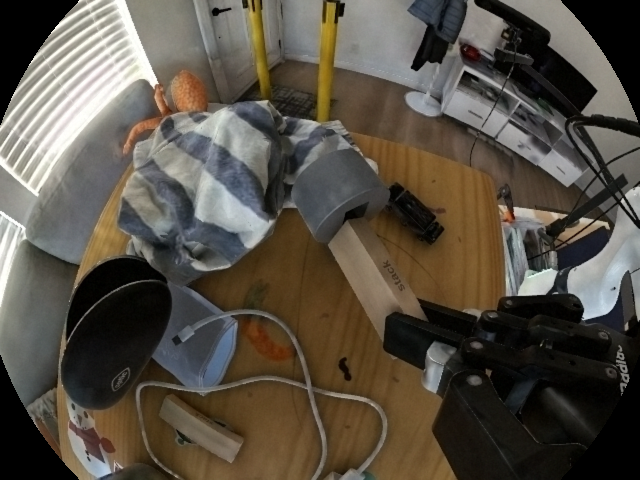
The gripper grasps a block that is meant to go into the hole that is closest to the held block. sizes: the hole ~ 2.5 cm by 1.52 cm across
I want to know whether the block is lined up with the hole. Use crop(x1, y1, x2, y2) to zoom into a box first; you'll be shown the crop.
crop(300, 160, 450, 310)
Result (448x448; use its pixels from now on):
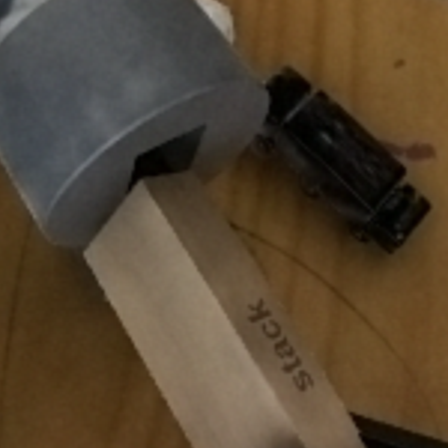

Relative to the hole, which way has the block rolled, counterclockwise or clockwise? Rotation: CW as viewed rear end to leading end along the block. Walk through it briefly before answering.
Across its leading end, its midline runs from (108, 247) to (167, 172)
Matched to the hole, that would run from (130, 238) to (142, 180)
So it's rolled about 27° clockwise
Final answer: clockwise

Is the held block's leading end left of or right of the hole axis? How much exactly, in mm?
left, 8.3 mm

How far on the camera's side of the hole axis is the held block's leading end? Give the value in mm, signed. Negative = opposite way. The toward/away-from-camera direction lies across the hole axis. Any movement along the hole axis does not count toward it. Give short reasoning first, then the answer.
Leading end at (136, 212), hole at (161, 172)
Gap along the axis ≈ 3.2 mm
Pushed straight in, it lands at (127, 199)
Its miss has a component of 4.0 px away from the camera
Scale that way ≈ 1.69 px/mm
Offset = 4.0 / 1.69 = 2.4 mm
Final answer: -2.4

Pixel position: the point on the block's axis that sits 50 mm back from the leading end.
(274, 441)

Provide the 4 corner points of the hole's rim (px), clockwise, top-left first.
(136, 155), (208, 122), (182, 185), (120, 215)

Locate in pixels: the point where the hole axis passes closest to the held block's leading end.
(170, 185)

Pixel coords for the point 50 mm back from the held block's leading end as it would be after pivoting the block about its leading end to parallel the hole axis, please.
(275, 439)
